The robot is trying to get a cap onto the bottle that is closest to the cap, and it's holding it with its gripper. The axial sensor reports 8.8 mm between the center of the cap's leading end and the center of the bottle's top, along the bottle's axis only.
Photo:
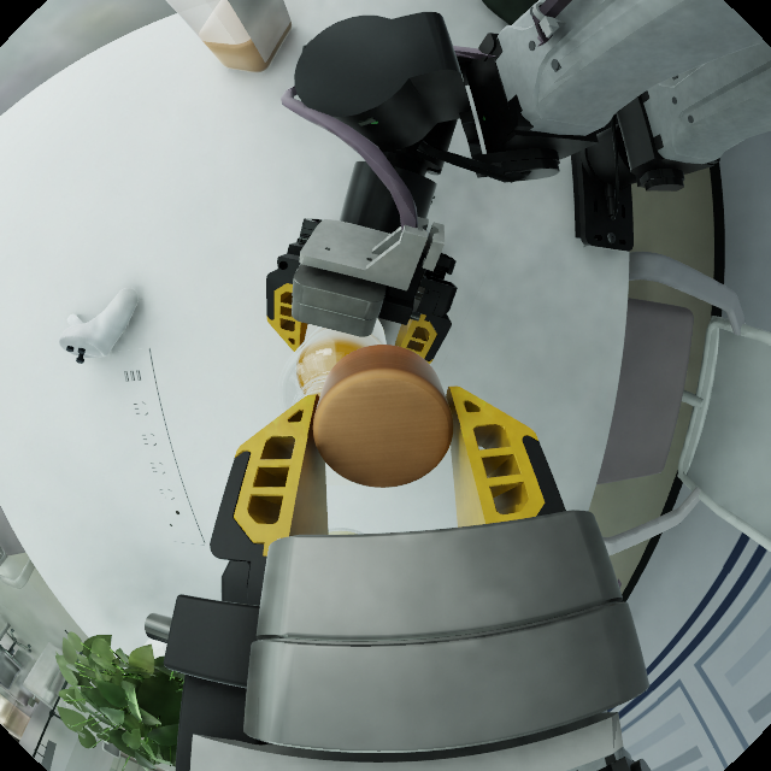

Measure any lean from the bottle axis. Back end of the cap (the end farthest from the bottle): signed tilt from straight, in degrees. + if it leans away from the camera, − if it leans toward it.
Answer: 8°

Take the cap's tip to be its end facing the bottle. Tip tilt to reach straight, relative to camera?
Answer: 8° away from the camera.

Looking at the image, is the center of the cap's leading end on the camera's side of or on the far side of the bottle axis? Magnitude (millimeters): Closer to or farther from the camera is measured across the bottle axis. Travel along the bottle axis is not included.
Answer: 17.6 mm to the camera's side

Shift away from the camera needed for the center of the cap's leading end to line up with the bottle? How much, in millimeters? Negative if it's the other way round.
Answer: 17.6

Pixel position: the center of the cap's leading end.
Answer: (382, 400)

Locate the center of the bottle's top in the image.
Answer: (328, 424)

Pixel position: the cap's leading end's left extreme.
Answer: (322, 393)

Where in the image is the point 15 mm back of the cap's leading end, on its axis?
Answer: (382, 419)

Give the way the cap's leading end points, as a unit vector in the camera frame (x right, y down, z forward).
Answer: [-0.02, -0.44, 0.90]

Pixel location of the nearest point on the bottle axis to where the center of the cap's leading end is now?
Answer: (325, 432)

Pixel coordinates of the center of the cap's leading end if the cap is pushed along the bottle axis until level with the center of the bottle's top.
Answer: (381, 393)
